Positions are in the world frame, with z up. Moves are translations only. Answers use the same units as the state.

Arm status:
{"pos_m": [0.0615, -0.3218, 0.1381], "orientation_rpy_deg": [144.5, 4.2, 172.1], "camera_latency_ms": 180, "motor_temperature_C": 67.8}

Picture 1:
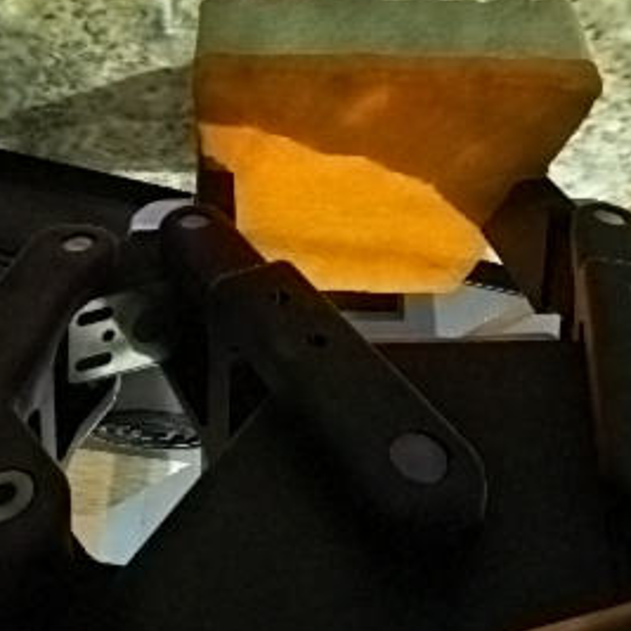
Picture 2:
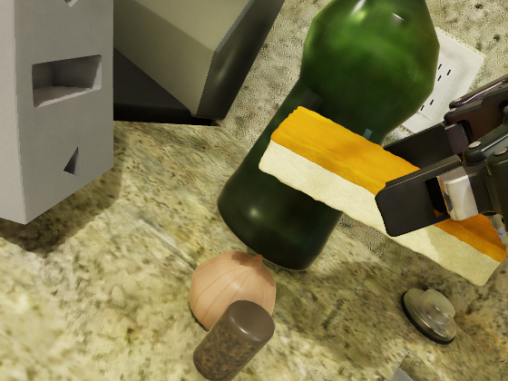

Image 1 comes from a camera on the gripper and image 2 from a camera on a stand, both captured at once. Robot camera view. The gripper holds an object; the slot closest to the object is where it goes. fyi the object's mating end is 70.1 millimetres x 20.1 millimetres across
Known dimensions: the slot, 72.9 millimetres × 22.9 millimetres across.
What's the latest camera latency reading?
180 ms
